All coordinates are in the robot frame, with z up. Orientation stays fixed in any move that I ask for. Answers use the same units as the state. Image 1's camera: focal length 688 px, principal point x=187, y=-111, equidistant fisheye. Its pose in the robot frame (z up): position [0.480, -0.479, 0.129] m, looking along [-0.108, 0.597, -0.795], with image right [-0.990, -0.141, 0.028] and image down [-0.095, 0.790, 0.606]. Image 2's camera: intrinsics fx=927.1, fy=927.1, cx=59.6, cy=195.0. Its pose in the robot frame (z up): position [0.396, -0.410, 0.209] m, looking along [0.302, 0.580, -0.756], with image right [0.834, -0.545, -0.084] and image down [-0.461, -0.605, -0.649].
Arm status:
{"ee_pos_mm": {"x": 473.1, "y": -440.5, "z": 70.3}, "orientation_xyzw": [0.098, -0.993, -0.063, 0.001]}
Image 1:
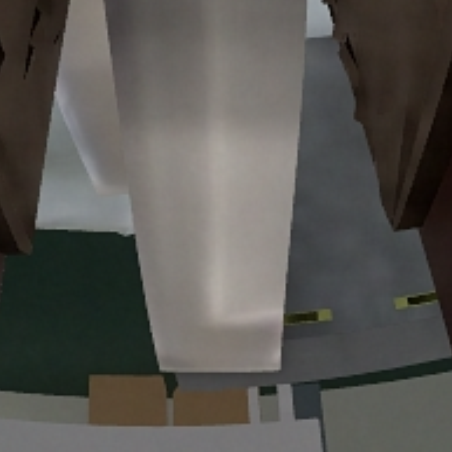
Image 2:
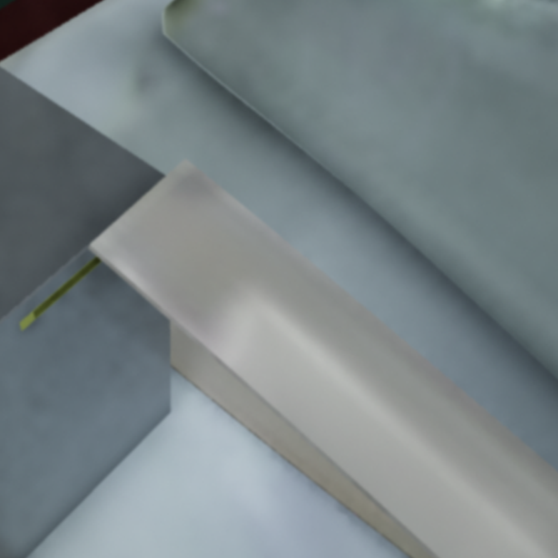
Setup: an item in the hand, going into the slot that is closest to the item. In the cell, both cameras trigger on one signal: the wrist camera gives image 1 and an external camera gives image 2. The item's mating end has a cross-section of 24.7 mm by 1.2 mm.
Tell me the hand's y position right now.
-440.5 mm

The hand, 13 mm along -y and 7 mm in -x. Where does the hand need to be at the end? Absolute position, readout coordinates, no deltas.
{"x": 466.1, "y": -453.5, "z": 70.3}

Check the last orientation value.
[0.098, -0.993, -0.063, 0.001]

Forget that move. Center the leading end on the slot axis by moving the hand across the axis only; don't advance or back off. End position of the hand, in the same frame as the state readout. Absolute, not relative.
{"x": 464.1, "y": -442.3, "z": 58.9}
